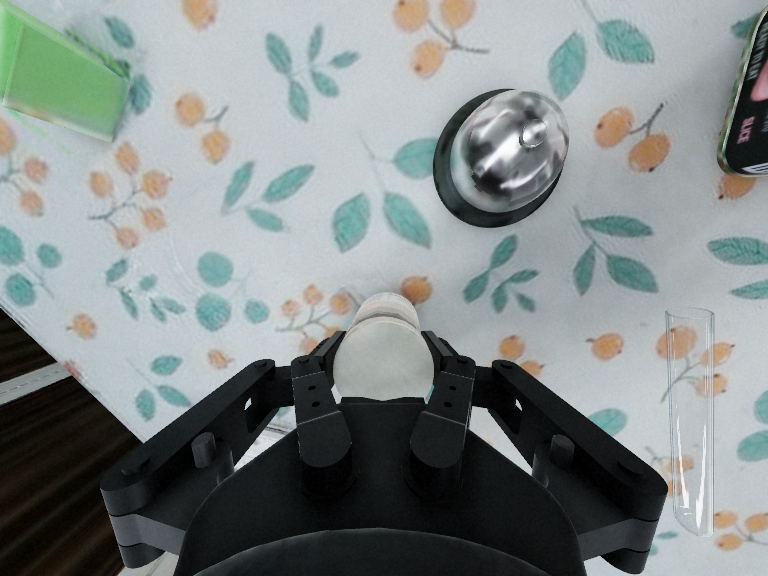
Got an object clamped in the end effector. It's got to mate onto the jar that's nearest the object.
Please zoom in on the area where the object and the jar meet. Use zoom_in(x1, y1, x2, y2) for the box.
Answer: zoom_in(310, 260, 470, 420)
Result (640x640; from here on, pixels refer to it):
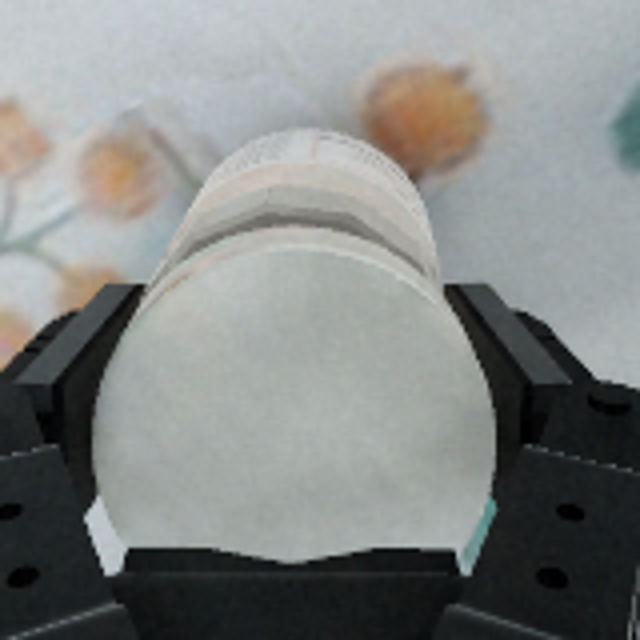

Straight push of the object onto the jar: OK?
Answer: Not yet. Tilt the object's back end 2° to the left and 8° away from the viewer, pivoting on its leading end. Move the object 1.7 mm to the left and 5.9 mm toward the viewer. Then push it straight on.

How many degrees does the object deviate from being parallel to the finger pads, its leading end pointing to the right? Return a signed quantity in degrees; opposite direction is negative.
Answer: 0

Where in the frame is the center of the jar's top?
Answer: x=291, y=357

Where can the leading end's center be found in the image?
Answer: x=294, y=409

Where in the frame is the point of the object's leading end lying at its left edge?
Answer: x=110, y=382

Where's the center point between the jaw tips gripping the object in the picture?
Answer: x=296, y=339

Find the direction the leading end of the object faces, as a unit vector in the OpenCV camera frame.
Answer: [0.01, -0.08, 1.00]

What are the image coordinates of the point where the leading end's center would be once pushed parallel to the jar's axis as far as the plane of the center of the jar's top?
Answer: x=296, y=394
